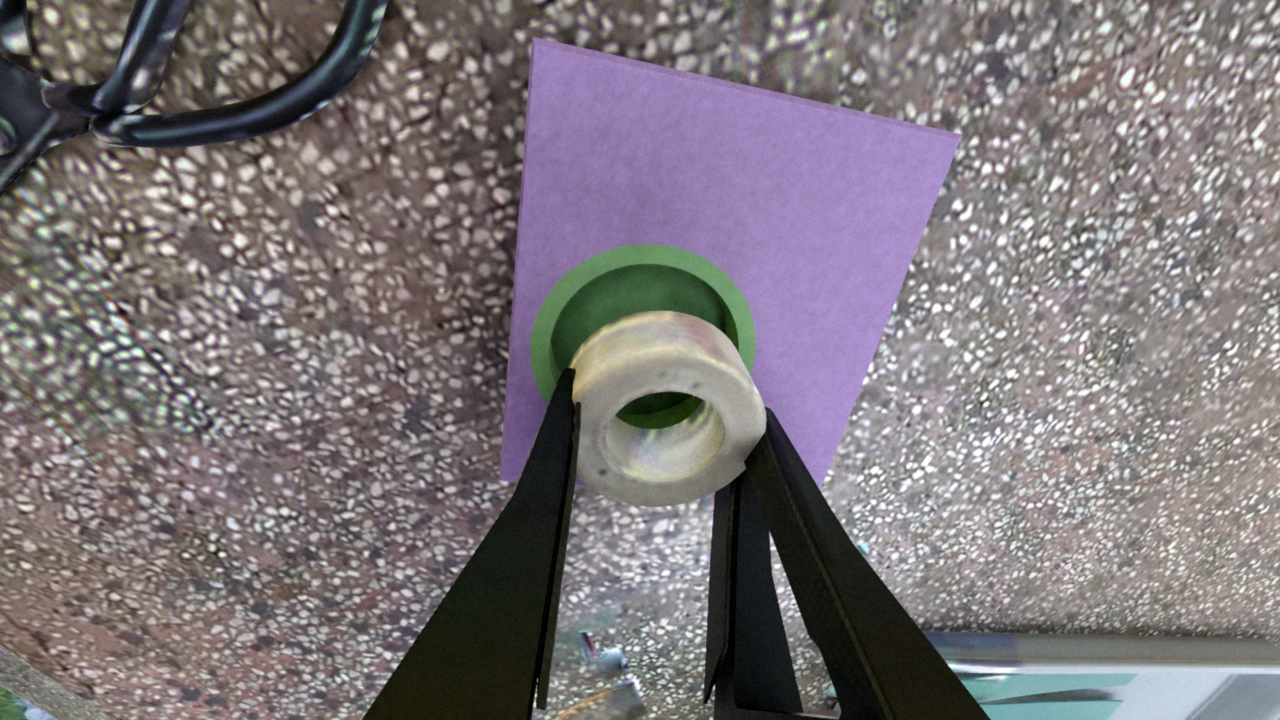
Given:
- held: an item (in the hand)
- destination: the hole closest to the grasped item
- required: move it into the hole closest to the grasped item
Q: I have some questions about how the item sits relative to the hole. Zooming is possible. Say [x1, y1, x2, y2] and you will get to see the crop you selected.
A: [490, 140, 830, 480]
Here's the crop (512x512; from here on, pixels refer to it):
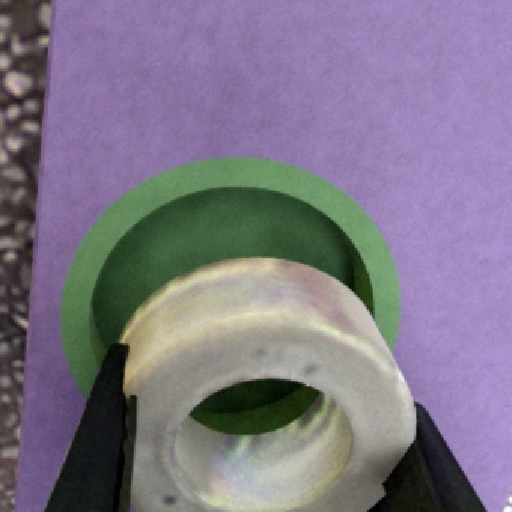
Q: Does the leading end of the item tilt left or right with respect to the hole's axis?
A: Right
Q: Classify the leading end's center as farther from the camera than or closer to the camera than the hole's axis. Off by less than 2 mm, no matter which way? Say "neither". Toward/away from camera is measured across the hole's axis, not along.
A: Farther
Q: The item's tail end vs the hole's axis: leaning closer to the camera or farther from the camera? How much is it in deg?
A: Farther, 7°
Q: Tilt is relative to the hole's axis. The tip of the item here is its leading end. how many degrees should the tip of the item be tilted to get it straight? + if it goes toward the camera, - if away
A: -7°
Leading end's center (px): (248, 374)
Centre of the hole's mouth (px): (235, 326)
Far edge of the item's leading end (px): (281, 468)
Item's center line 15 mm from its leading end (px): (261, 437)
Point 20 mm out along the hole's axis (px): (256, 389)
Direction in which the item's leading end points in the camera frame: [-0.09, -0.53, 0.84]
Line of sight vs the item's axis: 36°
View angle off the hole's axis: 26°
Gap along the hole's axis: 3 mm
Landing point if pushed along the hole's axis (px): (245, 365)
